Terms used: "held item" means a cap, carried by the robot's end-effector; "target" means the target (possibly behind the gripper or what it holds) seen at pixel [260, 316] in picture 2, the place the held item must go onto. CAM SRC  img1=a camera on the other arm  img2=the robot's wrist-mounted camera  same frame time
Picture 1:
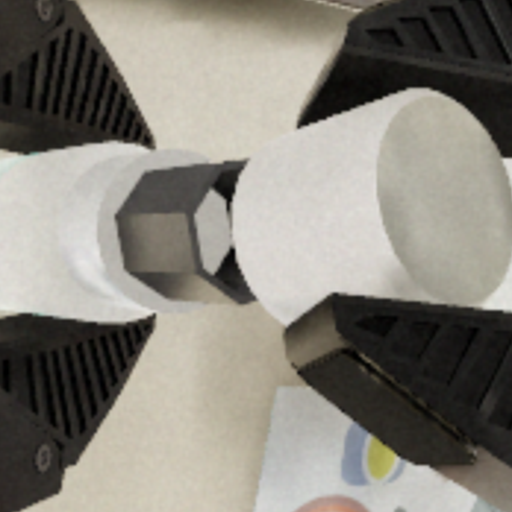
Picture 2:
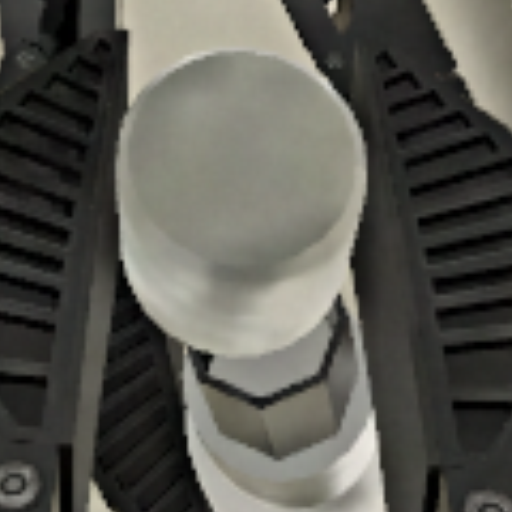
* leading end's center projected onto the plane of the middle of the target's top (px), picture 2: (251, 298)

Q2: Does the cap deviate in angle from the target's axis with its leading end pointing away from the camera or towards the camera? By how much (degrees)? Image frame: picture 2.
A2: 4° away

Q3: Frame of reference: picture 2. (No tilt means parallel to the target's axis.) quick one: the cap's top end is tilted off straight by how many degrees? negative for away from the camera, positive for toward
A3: +4°
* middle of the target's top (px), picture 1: (254, 229)

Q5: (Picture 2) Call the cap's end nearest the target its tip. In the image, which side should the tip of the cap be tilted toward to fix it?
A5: Right

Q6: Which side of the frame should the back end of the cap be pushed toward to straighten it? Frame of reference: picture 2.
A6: Left

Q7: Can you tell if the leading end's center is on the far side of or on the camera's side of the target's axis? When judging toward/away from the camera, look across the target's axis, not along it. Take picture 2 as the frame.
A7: far side

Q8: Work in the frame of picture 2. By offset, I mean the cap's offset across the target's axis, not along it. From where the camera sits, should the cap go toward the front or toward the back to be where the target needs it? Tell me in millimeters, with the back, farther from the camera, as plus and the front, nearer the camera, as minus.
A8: -3 mm
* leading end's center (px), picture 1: (318, 233)
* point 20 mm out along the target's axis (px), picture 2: (243, 258)
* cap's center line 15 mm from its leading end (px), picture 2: (238, 190)
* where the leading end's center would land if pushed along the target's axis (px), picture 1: (239, 234)
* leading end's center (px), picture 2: (233, 238)
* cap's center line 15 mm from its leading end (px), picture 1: (392, 214)
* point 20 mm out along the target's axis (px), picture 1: (333, 228)
